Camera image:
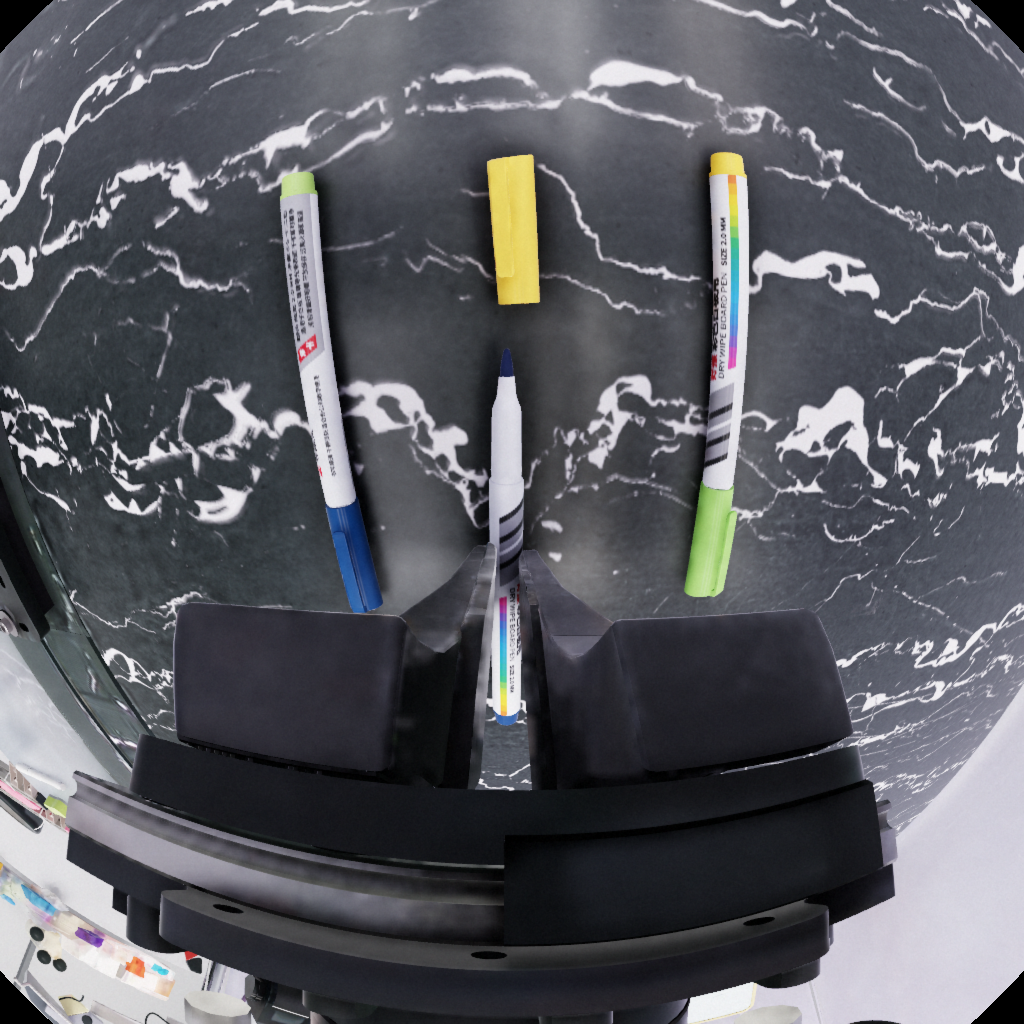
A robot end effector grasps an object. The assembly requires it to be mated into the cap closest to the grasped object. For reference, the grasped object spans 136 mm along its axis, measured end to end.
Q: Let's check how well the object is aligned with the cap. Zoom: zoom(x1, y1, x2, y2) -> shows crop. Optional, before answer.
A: zoom(370, 280, 570, 480)
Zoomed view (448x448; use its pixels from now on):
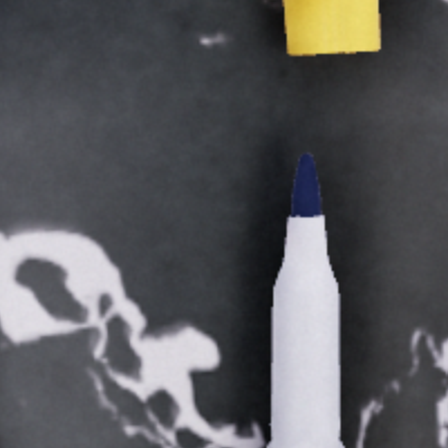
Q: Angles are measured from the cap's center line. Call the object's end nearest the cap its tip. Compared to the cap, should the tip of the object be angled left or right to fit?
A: Left.
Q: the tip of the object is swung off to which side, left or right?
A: right
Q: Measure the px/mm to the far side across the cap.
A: 0.3
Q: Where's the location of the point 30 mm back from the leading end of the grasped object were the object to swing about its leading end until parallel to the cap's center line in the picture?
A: (321,390)
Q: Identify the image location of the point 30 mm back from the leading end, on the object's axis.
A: (305,394)
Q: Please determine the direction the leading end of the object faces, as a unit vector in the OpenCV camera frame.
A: [0.01, -0.91, -0.41]
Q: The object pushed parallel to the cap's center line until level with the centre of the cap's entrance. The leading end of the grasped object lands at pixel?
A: (299,54)
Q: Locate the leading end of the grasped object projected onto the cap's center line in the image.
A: (339,148)
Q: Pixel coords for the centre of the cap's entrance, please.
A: (334,51)
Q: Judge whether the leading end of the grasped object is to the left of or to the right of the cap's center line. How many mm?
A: left, 4 mm
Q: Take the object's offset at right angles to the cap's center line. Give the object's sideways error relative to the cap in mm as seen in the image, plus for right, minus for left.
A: -4 mm
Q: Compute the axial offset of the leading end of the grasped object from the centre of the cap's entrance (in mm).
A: 12 mm
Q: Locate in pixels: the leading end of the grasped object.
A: (306,153)
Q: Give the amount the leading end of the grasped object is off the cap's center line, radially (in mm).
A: 5 mm
